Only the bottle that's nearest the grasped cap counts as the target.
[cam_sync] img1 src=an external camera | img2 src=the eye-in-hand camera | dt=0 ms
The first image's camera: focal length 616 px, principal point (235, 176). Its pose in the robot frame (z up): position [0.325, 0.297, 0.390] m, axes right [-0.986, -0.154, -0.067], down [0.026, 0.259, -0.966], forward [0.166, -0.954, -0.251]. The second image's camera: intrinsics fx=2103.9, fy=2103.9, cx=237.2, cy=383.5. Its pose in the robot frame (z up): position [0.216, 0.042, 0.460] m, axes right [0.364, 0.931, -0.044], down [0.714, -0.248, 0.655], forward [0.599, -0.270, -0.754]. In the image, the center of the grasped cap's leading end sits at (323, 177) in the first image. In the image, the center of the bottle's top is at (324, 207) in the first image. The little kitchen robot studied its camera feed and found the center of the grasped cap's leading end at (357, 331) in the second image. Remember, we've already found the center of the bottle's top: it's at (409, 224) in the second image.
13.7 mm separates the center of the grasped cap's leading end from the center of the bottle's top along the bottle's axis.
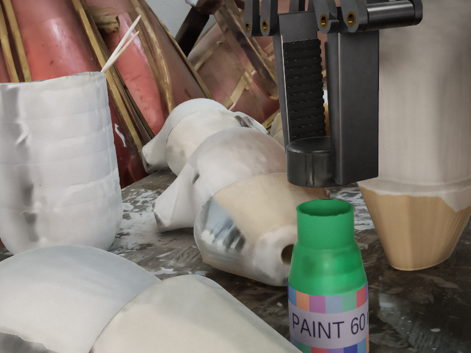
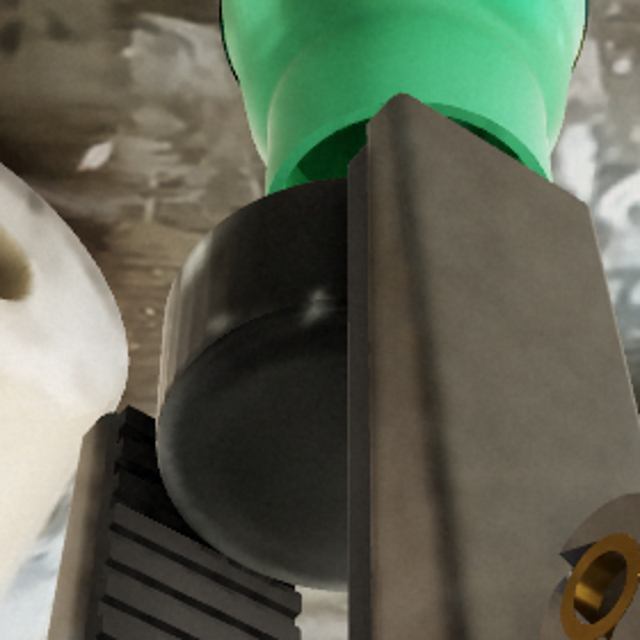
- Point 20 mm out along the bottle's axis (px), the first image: (323, 168)
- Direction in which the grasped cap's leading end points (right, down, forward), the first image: [0.08, 0.96, 0.25]
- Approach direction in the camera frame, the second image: [0.04, -0.66, 0.75]
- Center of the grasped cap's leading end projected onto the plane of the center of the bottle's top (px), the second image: (357, 242)
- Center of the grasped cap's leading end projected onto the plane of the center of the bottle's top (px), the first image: (324, 204)

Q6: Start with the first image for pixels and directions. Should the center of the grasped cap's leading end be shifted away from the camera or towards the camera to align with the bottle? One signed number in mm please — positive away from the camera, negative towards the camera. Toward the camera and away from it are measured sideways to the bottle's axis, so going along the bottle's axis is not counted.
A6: -5.4
